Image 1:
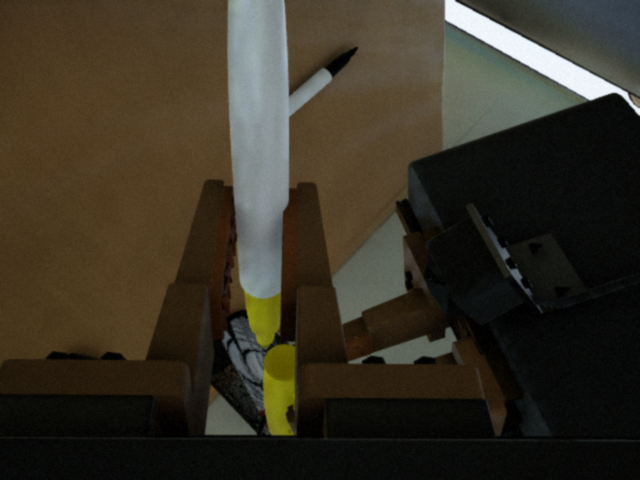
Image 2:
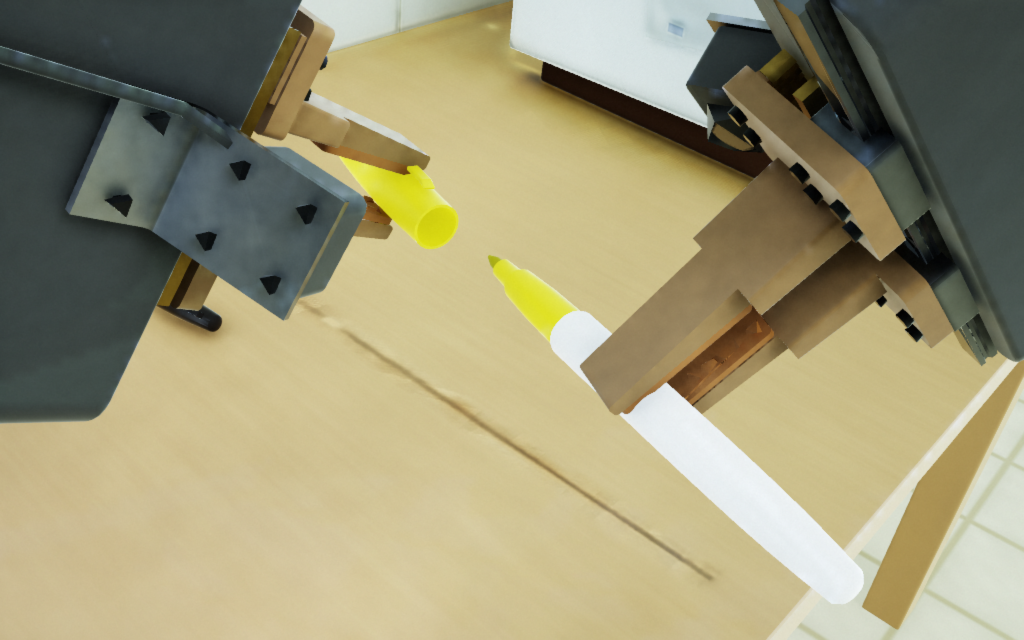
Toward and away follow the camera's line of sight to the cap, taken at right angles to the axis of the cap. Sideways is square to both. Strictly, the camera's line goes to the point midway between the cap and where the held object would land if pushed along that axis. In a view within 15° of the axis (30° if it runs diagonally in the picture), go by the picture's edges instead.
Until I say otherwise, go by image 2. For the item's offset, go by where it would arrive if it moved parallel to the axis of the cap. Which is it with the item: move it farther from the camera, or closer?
Move it closer to the camera, 5.7 mm.
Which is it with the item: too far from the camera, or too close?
Too far from the camera, 5.7 mm.
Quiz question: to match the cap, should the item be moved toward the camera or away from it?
Toward it
